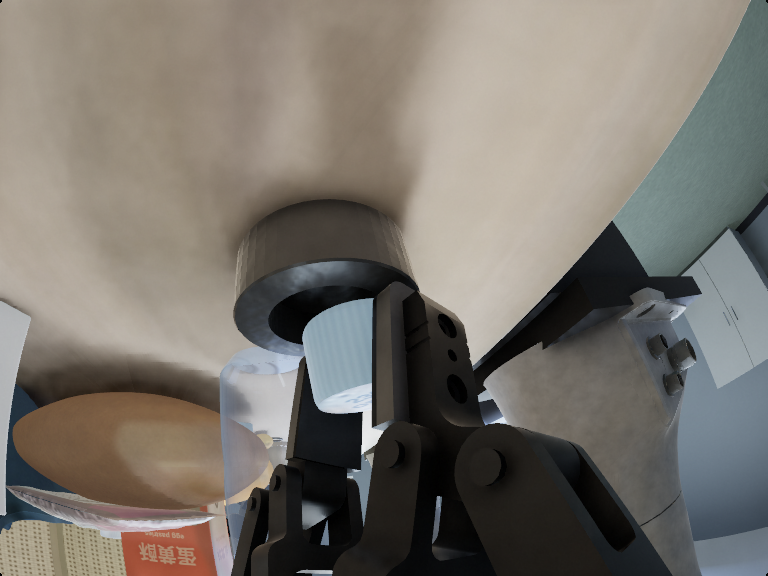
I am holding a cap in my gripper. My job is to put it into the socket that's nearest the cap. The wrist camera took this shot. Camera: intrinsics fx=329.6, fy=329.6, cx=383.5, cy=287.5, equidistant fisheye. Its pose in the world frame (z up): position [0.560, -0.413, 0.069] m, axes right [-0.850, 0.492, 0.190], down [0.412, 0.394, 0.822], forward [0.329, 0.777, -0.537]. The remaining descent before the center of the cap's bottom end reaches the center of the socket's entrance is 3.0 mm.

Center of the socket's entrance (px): (328, 320)
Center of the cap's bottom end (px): (357, 327)
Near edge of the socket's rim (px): (321, 286)
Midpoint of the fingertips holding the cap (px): (367, 351)
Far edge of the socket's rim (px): (334, 344)
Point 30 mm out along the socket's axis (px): (342, 418)
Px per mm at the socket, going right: 3.3
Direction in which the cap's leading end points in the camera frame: [-0.23, -0.82, 0.52]
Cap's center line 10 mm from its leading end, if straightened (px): (363, 358)
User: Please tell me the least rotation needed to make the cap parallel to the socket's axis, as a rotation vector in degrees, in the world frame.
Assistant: [2, 2, 0]
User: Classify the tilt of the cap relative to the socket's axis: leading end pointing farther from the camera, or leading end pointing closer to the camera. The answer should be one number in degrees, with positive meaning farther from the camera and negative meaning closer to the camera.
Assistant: -0.7
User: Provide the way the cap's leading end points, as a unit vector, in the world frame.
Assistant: [0.03, -0.03, -1.00]
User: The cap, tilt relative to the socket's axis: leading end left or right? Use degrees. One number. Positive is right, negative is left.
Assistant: -2.6
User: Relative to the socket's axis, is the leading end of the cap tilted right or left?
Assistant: Left
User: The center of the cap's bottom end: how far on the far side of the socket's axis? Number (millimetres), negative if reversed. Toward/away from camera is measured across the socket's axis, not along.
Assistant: +2
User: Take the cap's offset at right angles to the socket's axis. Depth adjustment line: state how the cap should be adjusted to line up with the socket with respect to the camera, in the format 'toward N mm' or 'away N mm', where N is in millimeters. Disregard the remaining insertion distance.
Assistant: toward 2 mm
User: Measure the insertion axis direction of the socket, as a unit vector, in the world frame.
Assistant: [0.00, 0.00, -1.00]
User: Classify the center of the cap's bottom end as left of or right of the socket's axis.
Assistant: Right
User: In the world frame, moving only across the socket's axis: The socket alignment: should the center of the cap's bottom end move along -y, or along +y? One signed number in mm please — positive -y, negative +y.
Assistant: +6
